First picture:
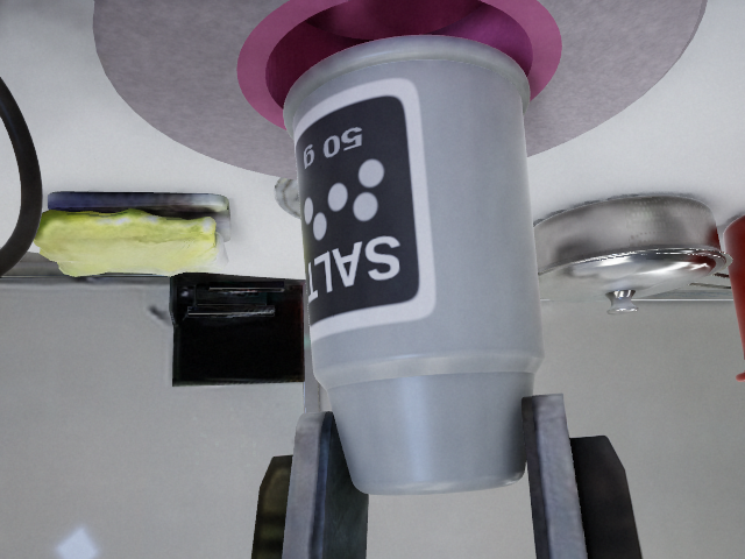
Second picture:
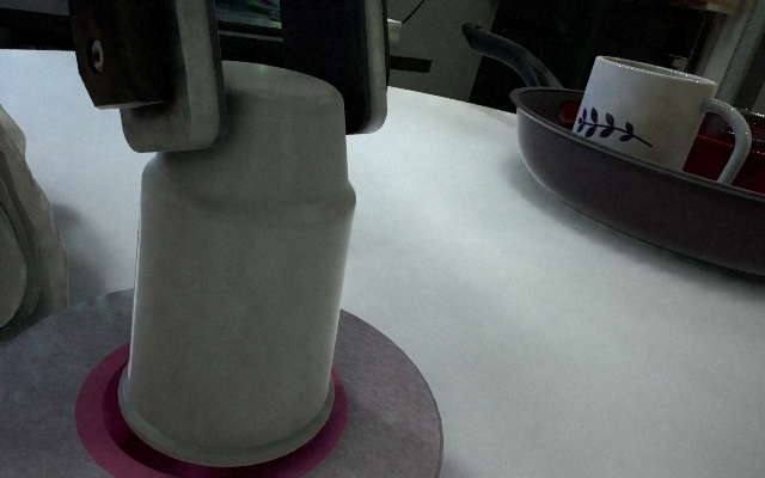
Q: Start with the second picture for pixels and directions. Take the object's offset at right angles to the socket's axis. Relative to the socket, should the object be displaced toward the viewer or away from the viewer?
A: Away from the viewer
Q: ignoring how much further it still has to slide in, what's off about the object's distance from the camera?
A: it's too close
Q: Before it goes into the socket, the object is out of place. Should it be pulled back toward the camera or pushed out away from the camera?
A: Pushed out
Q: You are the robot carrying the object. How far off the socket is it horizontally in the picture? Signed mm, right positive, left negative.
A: +2.3 mm
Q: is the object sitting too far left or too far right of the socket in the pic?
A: too far right
